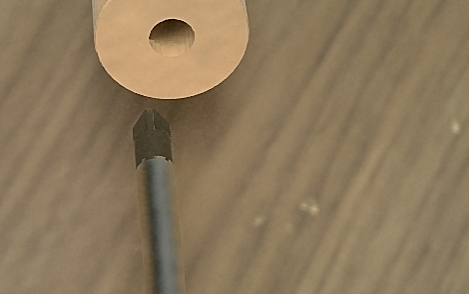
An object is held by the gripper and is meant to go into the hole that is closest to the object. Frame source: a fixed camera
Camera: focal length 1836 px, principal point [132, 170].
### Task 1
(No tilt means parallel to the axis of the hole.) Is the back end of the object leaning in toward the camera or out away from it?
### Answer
away
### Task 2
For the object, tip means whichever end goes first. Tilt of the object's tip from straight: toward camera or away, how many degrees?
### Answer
Toward, 10.1°
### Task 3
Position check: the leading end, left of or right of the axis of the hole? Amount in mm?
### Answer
5 mm left
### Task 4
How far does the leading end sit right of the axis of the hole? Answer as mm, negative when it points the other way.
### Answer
-5
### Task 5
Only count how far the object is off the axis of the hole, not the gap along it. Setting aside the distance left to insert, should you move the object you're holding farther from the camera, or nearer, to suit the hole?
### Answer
Nearer
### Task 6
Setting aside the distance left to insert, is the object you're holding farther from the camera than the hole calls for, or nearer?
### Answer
Farther
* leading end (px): [149, 111]
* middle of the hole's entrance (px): [171, 37]
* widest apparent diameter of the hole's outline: 46 px
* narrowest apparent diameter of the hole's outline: 37 px
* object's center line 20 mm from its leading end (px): [157, 198]
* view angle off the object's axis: 47.7°
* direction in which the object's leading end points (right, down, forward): [-0.06, -0.76, 0.65]
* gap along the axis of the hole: 10 mm
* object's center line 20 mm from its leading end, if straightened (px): [156, 184]
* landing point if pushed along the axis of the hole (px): [146, 78]
